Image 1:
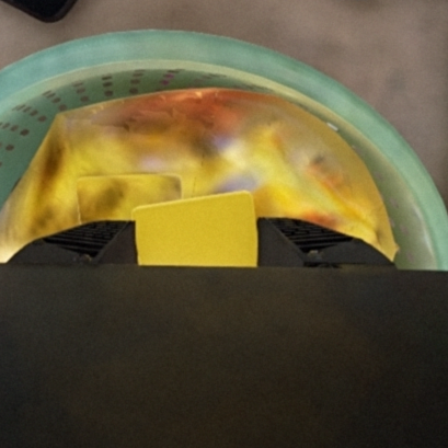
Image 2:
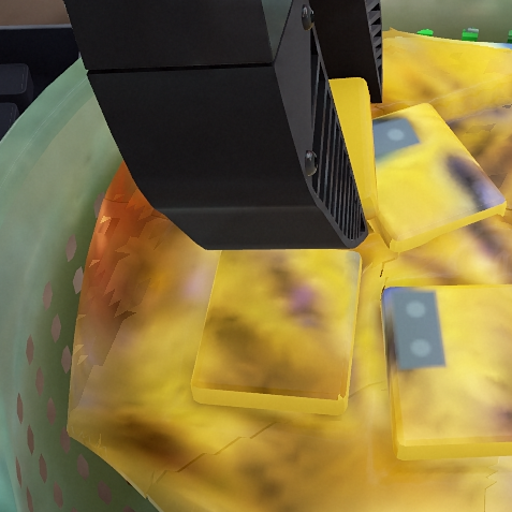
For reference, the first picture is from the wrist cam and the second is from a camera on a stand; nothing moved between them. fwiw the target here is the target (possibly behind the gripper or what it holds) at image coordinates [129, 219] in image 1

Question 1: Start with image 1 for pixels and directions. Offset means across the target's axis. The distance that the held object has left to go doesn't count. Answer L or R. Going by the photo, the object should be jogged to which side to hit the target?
L
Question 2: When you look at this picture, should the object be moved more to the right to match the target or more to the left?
left
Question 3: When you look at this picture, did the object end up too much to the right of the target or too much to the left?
right
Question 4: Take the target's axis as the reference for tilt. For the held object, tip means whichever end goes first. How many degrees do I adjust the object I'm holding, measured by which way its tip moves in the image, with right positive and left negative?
-3°
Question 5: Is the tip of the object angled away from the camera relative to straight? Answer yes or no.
yes
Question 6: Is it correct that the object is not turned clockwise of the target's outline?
Yes
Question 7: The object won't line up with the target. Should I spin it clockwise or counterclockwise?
Spin it 7° clockwise.
